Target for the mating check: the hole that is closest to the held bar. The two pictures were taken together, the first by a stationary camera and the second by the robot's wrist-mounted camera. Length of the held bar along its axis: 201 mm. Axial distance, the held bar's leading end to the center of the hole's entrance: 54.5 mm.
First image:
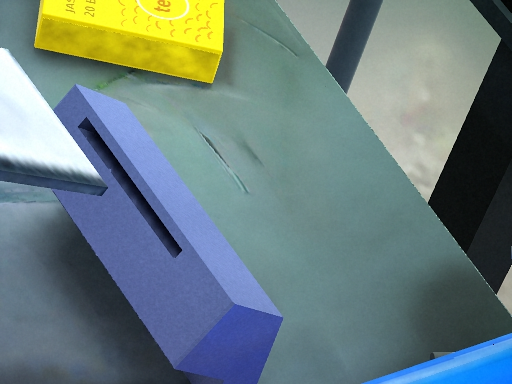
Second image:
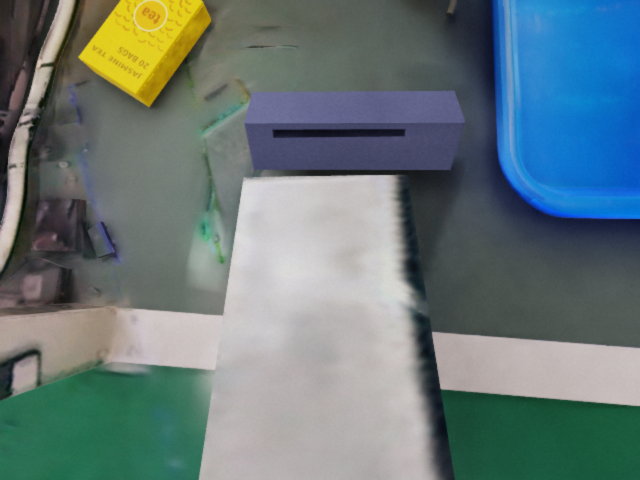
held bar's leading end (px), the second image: (325, 179)
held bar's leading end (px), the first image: (53, 121)
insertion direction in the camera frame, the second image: [0.03, -0.78, 0.63]
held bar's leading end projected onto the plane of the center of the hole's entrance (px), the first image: (140, 153)
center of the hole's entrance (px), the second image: (338, 133)
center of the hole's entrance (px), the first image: (128, 186)
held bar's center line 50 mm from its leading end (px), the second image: (325, 270)
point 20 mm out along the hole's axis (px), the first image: (97, 176)
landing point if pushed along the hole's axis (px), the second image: (327, 115)
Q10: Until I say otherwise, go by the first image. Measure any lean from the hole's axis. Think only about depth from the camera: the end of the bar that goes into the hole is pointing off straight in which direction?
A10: Toward the camera
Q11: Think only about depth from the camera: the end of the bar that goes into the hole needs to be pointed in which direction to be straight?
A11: Away from the camera
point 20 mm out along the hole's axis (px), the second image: (338, 154)
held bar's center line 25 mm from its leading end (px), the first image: (5, 112)
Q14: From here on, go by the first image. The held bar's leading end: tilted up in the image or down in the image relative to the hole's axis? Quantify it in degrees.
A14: up, 7 degrees
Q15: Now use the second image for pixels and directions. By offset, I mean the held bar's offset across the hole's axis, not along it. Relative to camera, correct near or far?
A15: Far
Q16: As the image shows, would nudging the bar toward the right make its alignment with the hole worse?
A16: No
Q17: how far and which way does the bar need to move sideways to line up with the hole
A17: 6.7 mm right
